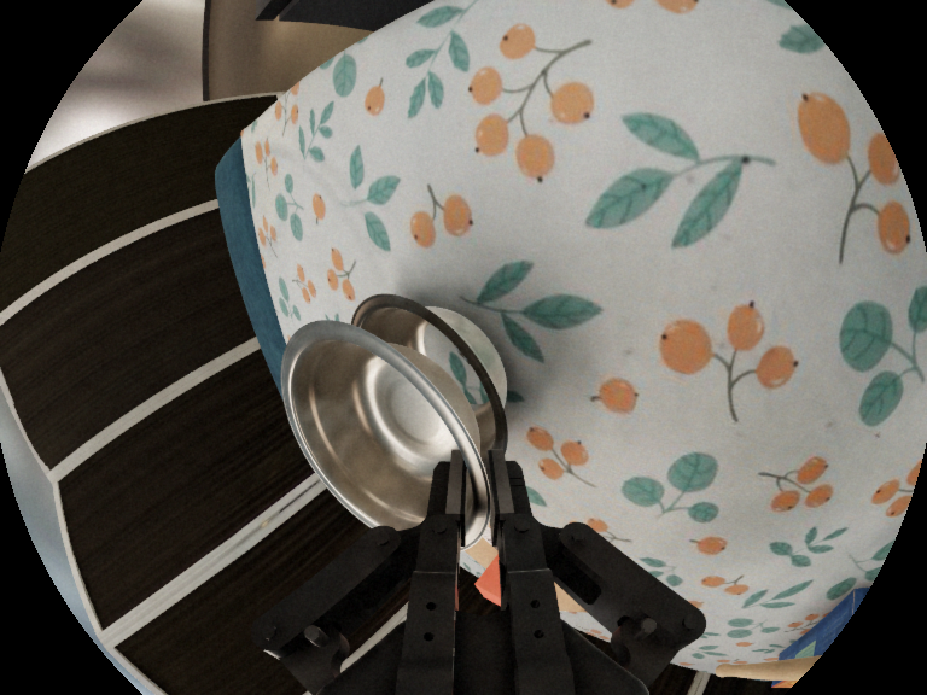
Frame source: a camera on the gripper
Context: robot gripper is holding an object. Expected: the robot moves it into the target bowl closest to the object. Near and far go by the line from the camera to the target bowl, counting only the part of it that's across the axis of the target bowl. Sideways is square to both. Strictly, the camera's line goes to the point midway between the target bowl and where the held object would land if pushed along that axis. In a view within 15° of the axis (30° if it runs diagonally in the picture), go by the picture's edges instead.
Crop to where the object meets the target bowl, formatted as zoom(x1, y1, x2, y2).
zoom(270, 140, 670, 540)
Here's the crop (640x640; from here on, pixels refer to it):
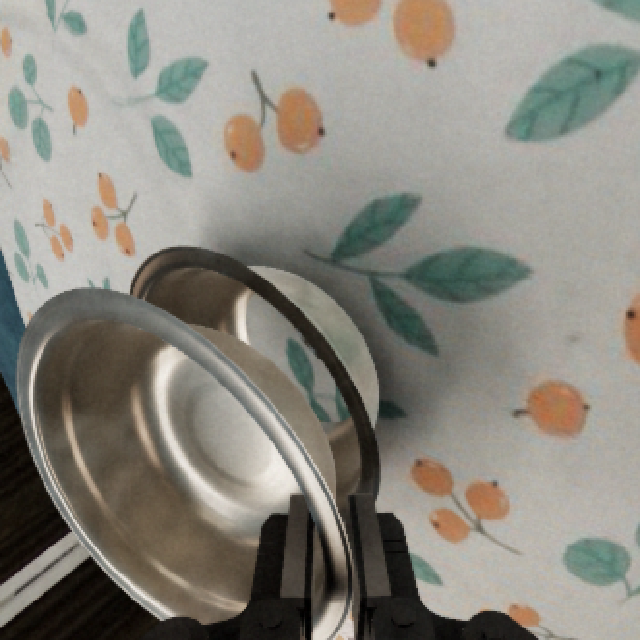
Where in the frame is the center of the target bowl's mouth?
(233, 407)
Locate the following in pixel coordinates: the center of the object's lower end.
(233, 435)
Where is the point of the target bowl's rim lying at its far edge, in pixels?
(187, 446)
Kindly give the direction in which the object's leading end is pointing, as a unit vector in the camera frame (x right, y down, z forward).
[0.47, -0.33, 0.82]
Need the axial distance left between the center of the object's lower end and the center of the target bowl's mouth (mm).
14.4 mm
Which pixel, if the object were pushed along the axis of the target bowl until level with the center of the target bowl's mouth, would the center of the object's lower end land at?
(260, 413)
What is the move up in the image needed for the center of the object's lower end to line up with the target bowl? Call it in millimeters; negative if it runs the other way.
8.1
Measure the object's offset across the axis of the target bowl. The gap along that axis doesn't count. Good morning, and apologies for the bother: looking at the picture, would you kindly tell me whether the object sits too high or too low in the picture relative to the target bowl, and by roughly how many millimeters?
Too low, by 8.1 mm
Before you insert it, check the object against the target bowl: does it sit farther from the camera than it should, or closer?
Closer
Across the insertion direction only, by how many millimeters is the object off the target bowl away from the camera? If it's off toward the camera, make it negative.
-13.2 mm
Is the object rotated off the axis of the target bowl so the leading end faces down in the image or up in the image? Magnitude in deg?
0°
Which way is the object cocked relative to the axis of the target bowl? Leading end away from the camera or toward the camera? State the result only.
away
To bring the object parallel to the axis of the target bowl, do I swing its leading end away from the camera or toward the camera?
toward
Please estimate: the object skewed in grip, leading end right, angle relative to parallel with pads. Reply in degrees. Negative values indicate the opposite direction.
28
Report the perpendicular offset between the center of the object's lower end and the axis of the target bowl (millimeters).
15.5 mm
